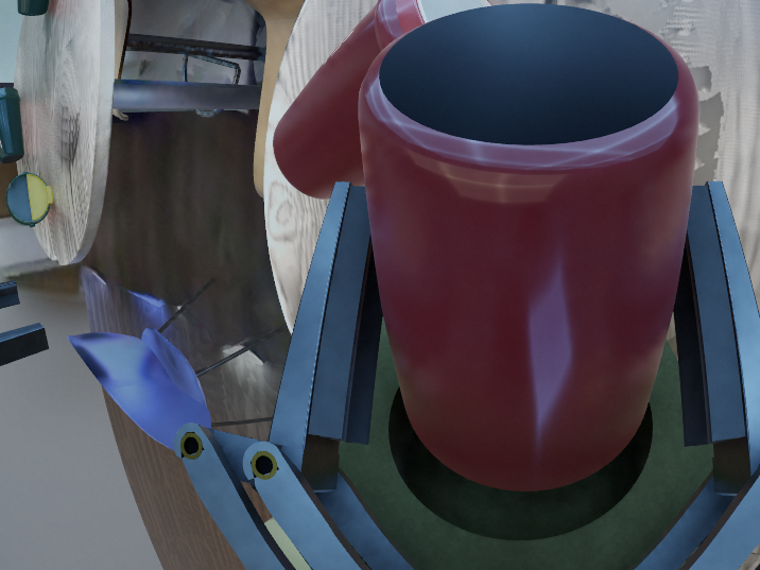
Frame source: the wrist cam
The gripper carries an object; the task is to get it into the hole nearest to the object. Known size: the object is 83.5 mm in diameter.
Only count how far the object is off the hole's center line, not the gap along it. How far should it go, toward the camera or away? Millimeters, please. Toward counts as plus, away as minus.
+12.5 mm

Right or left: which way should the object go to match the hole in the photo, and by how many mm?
Left, 1.8 mm

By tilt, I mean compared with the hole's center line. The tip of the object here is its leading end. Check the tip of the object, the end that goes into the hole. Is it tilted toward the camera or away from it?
Away from it

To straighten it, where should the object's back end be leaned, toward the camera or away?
It should be leaned away from the camera.

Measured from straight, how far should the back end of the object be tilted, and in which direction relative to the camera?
8°, away from the camera
